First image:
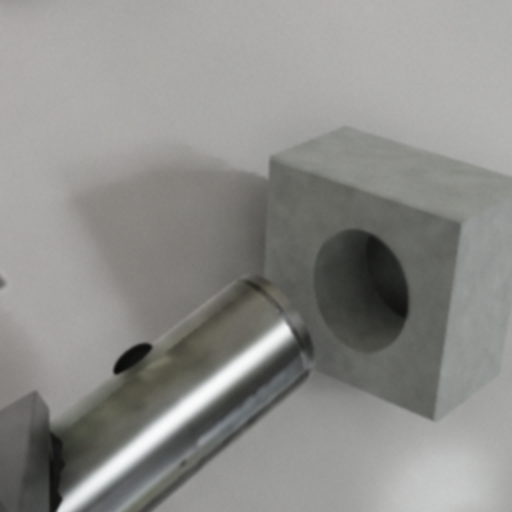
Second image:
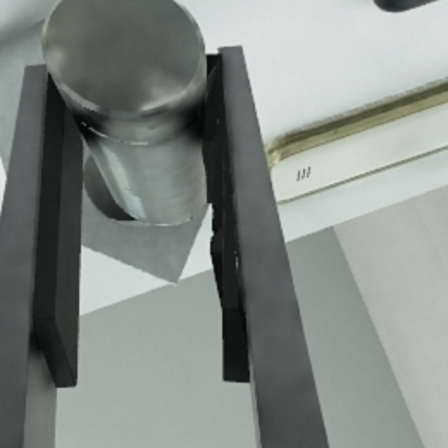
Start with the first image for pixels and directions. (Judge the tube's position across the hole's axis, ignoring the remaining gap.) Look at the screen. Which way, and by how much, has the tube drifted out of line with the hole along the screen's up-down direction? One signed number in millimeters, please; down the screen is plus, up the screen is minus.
-2 mm
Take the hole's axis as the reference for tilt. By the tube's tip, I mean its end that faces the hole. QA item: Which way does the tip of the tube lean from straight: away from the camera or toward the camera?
The tip leans 21° toward the camera.
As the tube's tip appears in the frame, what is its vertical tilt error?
Tip tilted up
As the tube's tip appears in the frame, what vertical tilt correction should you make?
Tip tilted down
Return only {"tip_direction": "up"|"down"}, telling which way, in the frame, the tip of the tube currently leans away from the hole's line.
{"tip_direction": "up"}
